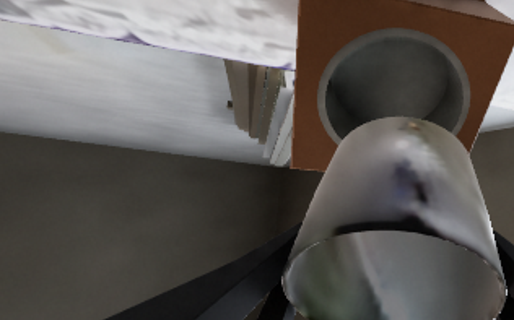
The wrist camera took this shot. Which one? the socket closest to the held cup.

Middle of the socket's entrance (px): [396, 105]
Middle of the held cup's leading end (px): [403, 171]
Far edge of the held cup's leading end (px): [411, 216]
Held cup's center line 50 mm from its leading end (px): [395, 289]
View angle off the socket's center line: 30 degrees
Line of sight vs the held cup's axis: 44 degrees
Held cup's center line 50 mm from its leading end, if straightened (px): [422, 284]
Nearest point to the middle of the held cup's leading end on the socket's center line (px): [404, 145]
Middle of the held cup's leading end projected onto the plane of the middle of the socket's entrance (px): [395, 129]
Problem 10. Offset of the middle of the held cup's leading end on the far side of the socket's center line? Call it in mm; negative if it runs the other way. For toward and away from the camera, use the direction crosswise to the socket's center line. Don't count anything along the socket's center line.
13.8
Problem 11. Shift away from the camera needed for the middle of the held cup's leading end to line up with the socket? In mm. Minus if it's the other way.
-13.8
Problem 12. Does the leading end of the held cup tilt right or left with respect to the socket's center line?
Right
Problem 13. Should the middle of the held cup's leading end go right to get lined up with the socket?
Yes
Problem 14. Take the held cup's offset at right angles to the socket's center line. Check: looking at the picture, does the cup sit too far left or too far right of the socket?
Too far left
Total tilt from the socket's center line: 9 degrees
